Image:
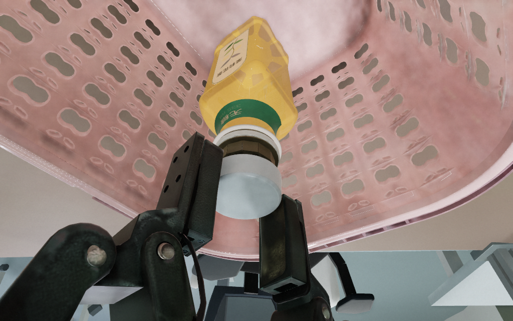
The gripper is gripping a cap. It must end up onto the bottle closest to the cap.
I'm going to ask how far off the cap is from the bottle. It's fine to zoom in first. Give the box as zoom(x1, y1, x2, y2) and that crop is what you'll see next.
zoom(170, 90, 290, 210)
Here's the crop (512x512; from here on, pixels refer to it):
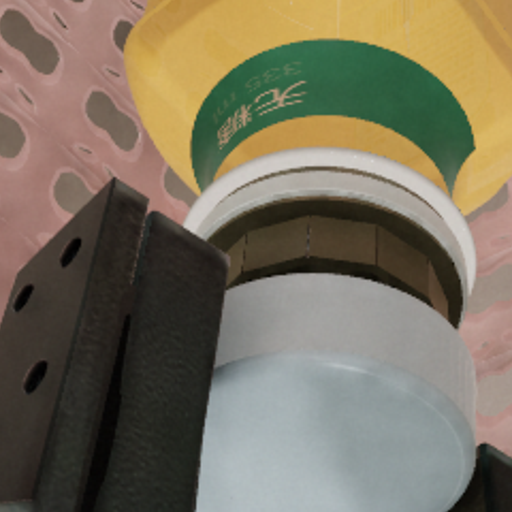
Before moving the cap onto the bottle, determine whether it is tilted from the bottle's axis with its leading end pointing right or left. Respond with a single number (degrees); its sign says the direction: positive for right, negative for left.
0
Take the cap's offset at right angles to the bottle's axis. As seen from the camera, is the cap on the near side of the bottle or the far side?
near
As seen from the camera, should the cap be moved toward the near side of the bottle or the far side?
far
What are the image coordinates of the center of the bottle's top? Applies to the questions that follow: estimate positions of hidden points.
[322, 348]
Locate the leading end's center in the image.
[319, 383]
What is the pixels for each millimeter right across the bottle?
7.6
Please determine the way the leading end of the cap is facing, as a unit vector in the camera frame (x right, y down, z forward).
[0.01, -0.71, 0.70]
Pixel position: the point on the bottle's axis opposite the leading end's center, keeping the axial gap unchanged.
[319, 399]
